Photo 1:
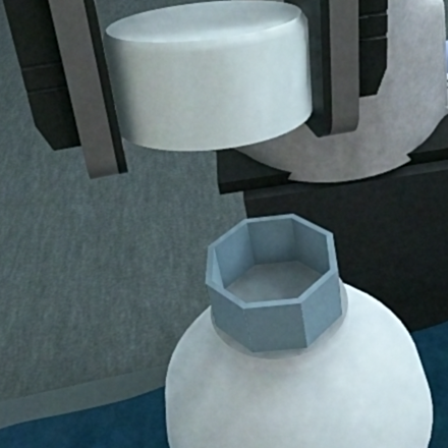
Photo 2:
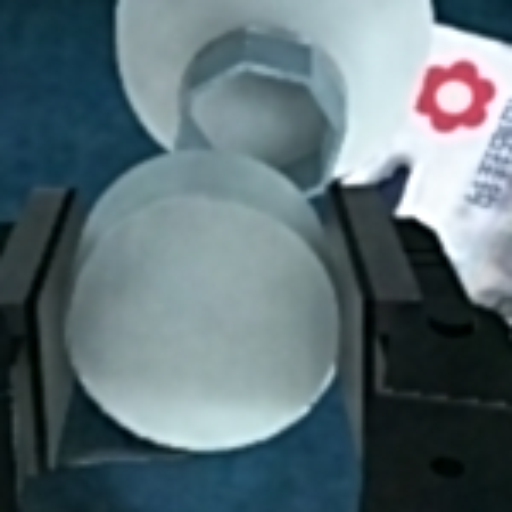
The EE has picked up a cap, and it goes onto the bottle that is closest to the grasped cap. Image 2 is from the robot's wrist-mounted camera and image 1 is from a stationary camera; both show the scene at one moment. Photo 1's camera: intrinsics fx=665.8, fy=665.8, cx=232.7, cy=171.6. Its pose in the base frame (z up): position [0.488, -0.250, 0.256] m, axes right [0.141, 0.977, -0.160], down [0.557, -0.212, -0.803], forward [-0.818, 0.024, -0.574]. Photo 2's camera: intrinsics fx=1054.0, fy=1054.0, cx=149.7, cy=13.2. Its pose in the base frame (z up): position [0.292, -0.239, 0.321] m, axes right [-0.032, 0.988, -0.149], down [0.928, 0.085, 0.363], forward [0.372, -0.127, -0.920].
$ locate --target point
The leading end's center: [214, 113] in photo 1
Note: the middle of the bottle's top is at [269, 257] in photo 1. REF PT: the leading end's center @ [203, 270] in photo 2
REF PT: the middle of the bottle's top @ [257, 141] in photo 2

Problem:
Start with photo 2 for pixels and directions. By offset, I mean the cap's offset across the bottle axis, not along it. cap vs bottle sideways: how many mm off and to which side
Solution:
5.5 mm, left
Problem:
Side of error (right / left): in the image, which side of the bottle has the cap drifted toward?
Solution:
Left
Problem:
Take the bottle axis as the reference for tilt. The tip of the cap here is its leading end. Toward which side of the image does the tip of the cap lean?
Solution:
Left
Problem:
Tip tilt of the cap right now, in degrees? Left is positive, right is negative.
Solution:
+5°
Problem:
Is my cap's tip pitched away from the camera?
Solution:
Yes.
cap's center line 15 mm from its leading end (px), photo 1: [205, 32]
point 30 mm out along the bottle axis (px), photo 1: [249, 144]
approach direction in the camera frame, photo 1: [0.16, 0.80, 0.57]
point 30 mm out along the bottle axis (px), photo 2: [246, 236]
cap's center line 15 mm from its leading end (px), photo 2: [203, 319]
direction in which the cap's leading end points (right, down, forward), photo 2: [0.05, -0.19, 0.98]
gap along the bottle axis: 38.7 mm
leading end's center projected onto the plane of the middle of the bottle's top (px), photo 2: [225, 140]
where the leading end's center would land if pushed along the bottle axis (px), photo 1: [245, 264]
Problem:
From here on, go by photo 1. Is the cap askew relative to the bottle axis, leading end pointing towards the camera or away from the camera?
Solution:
towards
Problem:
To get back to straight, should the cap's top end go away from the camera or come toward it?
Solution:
Toward
